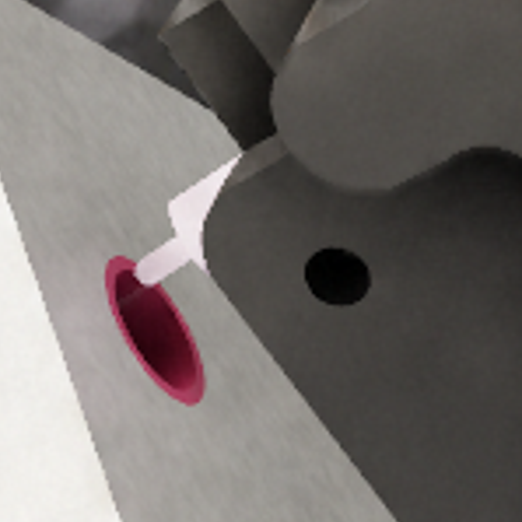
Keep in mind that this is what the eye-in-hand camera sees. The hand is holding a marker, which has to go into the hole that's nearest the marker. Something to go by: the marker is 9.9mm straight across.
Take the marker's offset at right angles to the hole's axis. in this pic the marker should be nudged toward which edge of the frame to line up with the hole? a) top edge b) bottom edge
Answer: b
